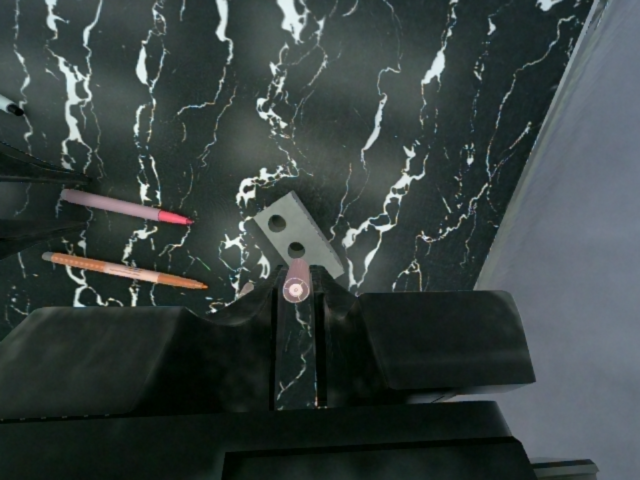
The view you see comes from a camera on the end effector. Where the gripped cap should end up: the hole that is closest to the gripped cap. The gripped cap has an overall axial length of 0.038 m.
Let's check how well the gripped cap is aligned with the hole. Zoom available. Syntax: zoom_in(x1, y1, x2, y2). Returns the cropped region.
zoom_in(260, 220, 360, 320)
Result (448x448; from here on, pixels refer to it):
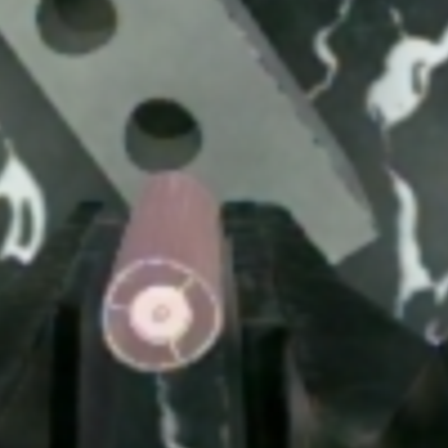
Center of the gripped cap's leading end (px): [174, 212]
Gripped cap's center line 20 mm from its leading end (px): [167, 259]
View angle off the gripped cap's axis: 16 degrees
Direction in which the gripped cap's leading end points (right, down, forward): [-0.05, -0.17, 0.98]

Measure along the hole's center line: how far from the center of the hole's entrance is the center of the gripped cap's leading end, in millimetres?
Hard to tell from this far: about 41 to 62 mm. A closer look would settle it.
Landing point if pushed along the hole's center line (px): [183, 125]

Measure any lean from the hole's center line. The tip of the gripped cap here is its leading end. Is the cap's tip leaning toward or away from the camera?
It's leaning away from the camera.

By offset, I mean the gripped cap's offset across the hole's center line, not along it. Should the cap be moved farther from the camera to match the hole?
Yes
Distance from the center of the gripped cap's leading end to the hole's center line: 4 mm
